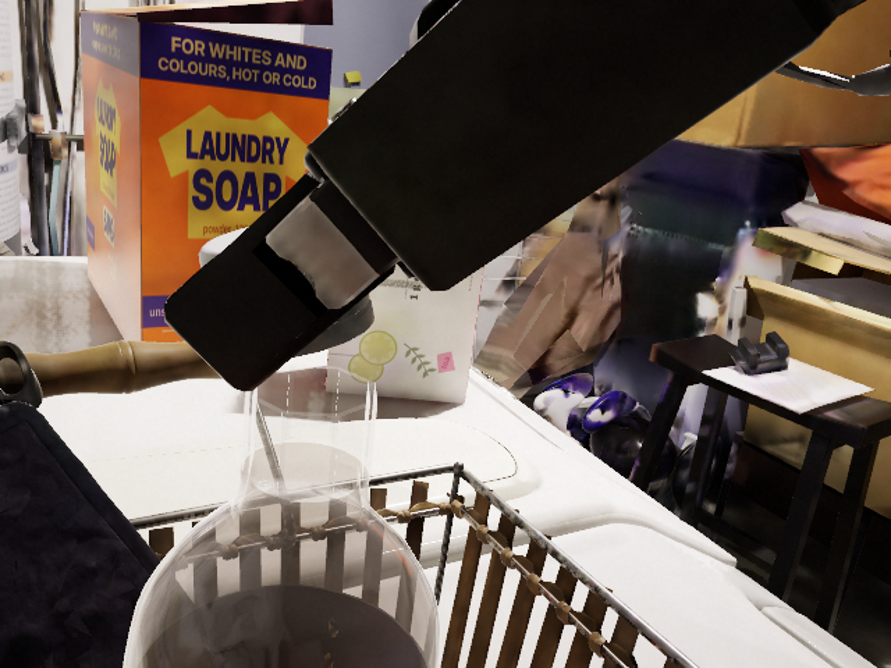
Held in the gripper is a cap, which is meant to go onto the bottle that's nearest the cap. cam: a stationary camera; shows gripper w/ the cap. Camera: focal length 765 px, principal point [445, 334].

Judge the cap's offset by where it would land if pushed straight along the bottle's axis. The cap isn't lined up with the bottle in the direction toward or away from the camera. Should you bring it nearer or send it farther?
Nearer
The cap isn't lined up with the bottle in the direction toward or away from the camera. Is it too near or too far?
Too far
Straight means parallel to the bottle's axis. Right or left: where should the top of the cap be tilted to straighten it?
right
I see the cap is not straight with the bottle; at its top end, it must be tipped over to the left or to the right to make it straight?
It must be tipped to the right.
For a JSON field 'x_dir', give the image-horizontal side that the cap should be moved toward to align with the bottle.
right
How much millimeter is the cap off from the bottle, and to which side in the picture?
3.6 mm to the left
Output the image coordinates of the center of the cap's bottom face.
[297, 331]
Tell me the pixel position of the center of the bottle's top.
[312, 388]
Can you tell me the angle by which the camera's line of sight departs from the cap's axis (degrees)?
72°
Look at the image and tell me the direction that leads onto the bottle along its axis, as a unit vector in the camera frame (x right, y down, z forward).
[-0.12, 0.94, 0.31]
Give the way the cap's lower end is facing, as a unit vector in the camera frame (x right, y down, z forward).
[0.13, 0.93, 0.35]
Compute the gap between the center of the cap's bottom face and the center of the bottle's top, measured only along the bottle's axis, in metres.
0.0074 m
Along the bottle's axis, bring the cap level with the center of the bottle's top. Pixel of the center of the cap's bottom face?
[295, 365]
